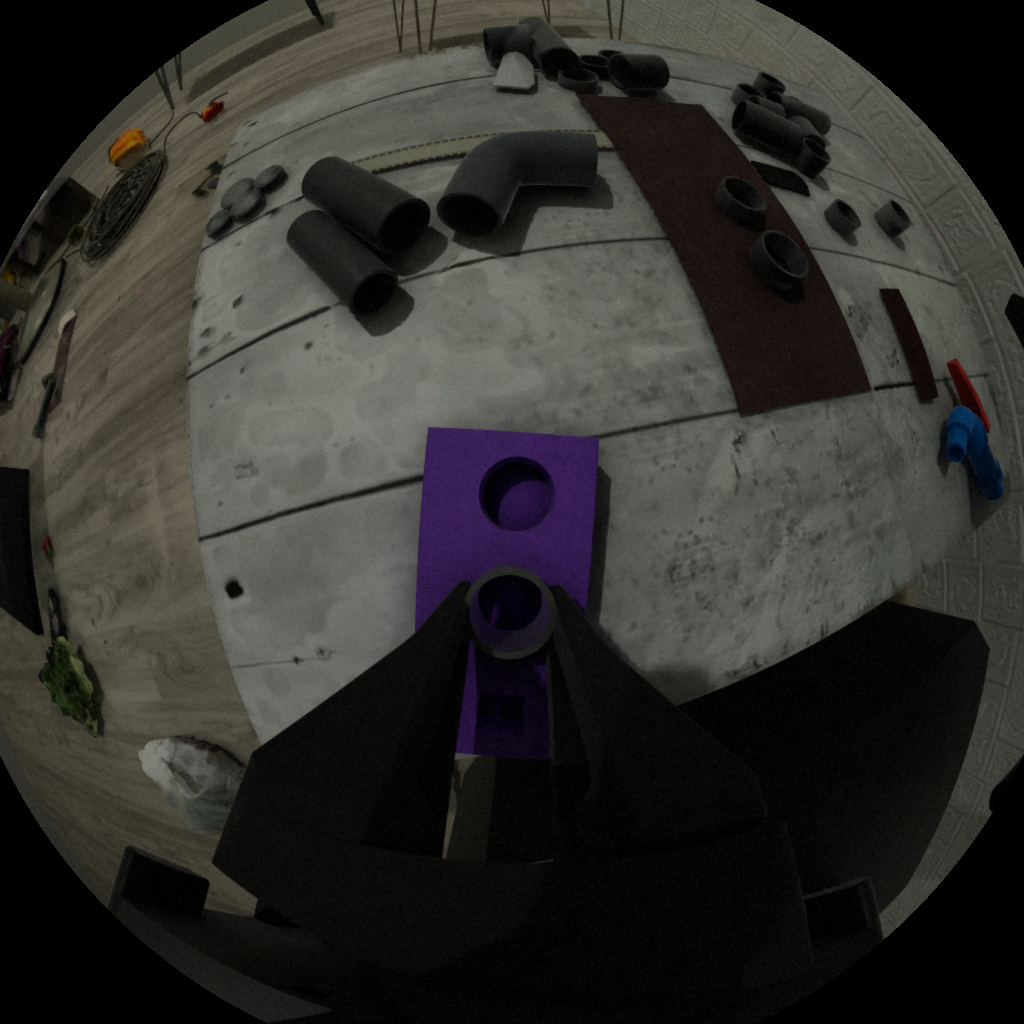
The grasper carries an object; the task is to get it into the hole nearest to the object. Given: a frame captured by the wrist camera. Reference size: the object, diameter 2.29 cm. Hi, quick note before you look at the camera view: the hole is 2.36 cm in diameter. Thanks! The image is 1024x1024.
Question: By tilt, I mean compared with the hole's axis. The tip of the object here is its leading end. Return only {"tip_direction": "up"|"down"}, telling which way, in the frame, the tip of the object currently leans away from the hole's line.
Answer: {"tip_direction": "down"}

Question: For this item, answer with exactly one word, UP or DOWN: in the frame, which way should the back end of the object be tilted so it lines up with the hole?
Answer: DOWN

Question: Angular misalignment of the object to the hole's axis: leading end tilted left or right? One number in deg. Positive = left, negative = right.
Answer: 1

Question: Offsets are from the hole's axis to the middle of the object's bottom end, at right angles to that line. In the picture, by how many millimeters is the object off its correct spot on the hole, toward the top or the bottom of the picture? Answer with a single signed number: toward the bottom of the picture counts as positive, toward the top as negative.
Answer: -5.0 mm
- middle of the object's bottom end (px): [509, 599]
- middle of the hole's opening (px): [508, 613]
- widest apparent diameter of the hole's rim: 75 px
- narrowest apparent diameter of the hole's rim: 72 px
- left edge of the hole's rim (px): [470, 612]
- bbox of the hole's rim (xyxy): [470, 576, 546, 648]
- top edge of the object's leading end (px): [509, 562]
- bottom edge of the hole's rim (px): [508, 648]
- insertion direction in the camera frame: [0.02, 0.01, 1.00]
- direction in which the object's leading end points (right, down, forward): [0.00, 0.08, 1.00]
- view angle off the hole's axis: 14°

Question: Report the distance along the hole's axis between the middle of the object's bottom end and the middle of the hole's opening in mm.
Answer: Can't tell exactly from nearly end-on: probably 0 to 13 mm. A side view would help.
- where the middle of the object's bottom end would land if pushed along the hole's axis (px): [510, 597]
